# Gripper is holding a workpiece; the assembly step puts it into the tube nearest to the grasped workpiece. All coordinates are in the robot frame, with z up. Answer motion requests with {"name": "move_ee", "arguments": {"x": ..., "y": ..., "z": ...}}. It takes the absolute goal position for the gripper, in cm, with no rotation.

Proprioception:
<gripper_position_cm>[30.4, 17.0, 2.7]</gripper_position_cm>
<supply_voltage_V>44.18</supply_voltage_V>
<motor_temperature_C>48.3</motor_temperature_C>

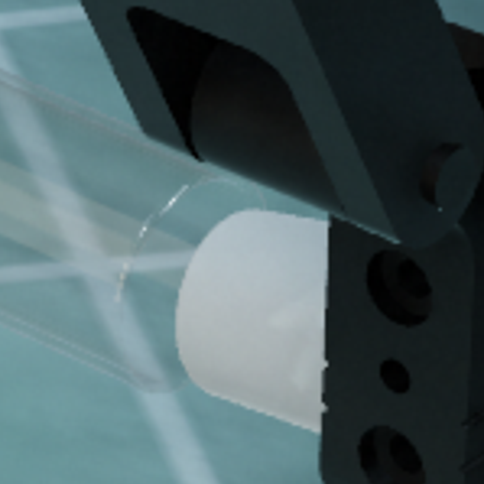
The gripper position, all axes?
[30.4, 17.0, 2.7]
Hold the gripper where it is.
{"name": "move_ee", "arguments": {"x": 30.4, "y": 17.0, "z": 2.7}}
